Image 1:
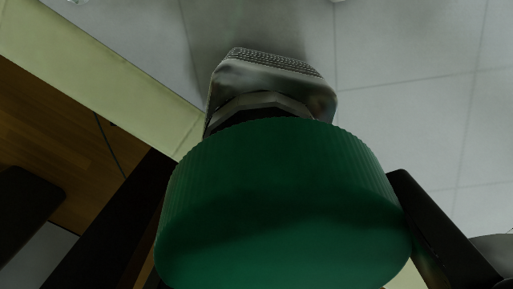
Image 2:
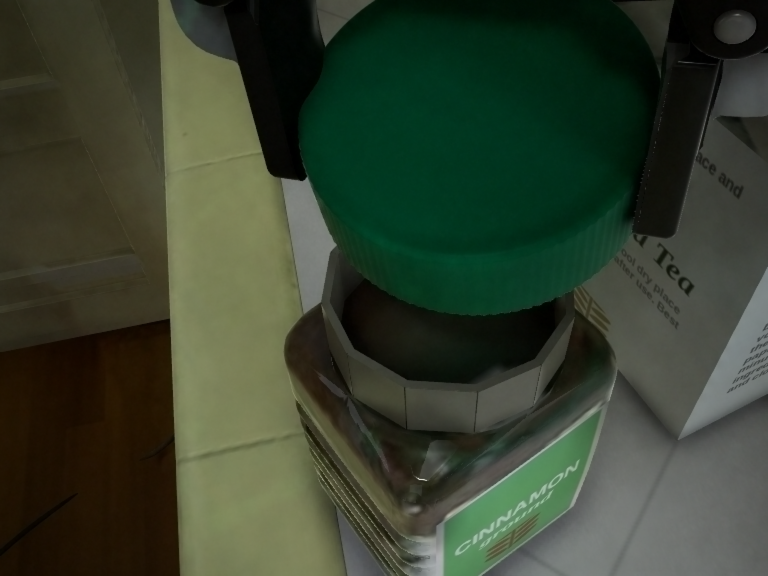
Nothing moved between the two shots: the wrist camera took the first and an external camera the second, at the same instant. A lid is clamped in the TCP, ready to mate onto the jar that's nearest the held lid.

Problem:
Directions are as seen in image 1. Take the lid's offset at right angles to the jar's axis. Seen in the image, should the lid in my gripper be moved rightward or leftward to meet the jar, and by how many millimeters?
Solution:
Leftward, 3 mm

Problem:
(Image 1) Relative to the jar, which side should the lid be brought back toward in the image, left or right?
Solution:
Left

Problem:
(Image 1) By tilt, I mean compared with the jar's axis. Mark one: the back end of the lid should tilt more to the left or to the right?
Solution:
left

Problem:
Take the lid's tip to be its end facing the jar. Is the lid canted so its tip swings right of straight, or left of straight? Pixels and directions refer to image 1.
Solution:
Left

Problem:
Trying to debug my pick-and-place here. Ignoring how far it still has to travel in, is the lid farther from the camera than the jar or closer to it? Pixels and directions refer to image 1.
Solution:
Closer

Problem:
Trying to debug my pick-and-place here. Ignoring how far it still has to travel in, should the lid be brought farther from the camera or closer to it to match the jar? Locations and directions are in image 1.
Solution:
Farther

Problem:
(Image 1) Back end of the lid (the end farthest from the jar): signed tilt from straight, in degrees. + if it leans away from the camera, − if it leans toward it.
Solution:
14°
